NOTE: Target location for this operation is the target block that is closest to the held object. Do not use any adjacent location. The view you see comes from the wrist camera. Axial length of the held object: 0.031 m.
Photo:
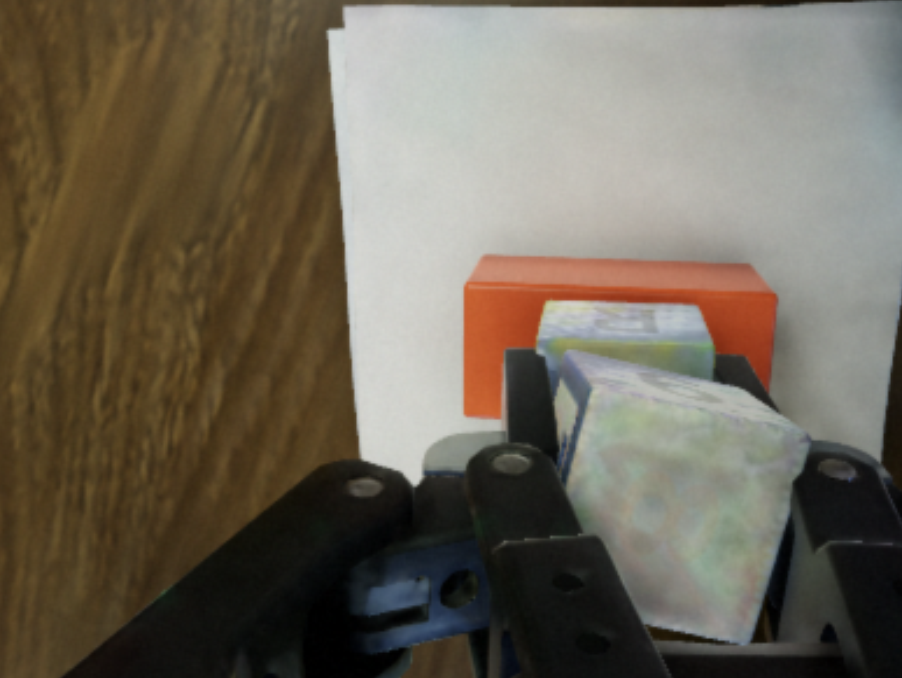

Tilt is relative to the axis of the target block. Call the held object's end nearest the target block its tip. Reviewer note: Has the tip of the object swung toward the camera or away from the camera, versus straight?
The tip has swung 5° away from the camera.
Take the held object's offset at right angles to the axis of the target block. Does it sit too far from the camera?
Yes.
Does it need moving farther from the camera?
No.
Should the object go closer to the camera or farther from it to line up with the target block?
Closer
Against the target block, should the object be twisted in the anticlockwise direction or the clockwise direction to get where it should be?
anticlockwise
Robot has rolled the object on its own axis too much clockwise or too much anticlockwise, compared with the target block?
clockwise
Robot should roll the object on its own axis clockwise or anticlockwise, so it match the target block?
anticlockwise
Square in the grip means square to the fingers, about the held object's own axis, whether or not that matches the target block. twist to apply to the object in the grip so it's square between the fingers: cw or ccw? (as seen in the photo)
ccw
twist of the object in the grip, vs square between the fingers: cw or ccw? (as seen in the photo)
cw
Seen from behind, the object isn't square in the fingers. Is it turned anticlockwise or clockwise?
clockwise
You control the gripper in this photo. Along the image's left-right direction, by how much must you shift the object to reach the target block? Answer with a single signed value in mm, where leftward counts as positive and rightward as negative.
+1 mm
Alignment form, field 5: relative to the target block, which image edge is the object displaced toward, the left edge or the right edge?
Right edge
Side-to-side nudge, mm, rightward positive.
-1 mm
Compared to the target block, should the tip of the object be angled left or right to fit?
Right.
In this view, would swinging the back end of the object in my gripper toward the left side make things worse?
No
